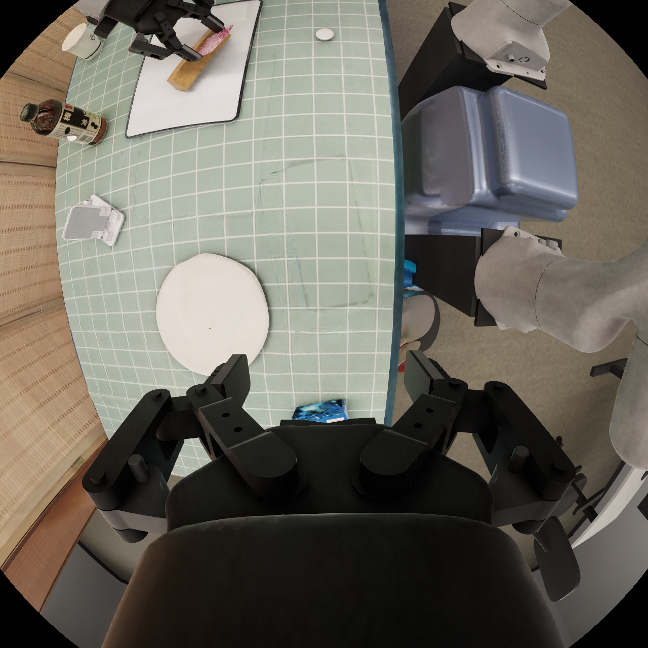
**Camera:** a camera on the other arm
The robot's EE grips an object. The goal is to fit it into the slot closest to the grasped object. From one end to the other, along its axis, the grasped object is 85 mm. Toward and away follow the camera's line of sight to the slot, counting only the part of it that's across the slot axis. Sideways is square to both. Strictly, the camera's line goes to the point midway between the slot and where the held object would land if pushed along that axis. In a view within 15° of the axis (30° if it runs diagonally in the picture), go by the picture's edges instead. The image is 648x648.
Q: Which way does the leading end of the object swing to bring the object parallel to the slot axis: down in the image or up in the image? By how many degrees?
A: up, 7 degrees
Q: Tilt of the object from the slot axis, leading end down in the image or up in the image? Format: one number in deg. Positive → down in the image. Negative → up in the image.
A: 7
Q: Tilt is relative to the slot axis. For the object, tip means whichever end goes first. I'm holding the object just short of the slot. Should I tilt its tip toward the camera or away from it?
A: Toward the camera.
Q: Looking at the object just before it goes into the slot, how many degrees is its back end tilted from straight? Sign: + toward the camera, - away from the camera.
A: +3°
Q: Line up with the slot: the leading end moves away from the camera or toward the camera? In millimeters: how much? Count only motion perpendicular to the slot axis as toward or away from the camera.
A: away, 6 mm
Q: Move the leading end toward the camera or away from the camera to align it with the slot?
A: away
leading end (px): [198, 50]
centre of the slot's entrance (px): [200, 48]
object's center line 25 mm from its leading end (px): [205, 46]
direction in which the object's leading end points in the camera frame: [-0.72, -0.53, 0.45]
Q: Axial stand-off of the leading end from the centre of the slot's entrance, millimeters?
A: Unclear at this size: probably 0 to 32 mm. A closer look would settle it.
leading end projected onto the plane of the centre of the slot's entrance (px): [197, 50]
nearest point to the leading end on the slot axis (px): [201, 48]
